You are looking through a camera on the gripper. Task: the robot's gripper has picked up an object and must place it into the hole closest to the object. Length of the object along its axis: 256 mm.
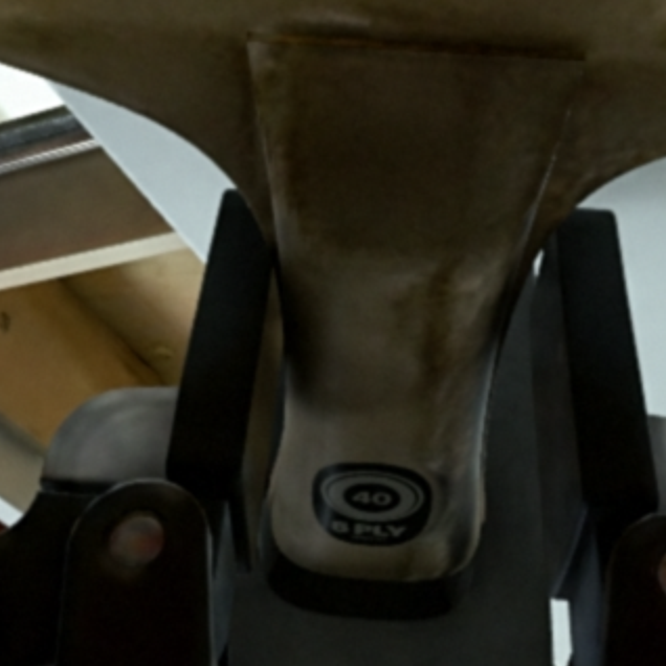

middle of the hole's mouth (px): (368, 531)
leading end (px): (375, 502)
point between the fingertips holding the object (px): (412, 248)
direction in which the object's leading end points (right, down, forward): [-0.04, 0.65, 0.75]
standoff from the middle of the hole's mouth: 2.2 mm
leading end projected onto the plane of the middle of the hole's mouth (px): (375, 508)

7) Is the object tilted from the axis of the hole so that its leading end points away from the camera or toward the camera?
away

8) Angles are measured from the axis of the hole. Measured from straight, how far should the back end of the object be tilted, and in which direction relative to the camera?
2°, away from the camera

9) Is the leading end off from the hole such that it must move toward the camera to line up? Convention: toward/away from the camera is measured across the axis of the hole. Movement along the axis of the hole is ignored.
yes

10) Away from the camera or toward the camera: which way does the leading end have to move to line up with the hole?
toward
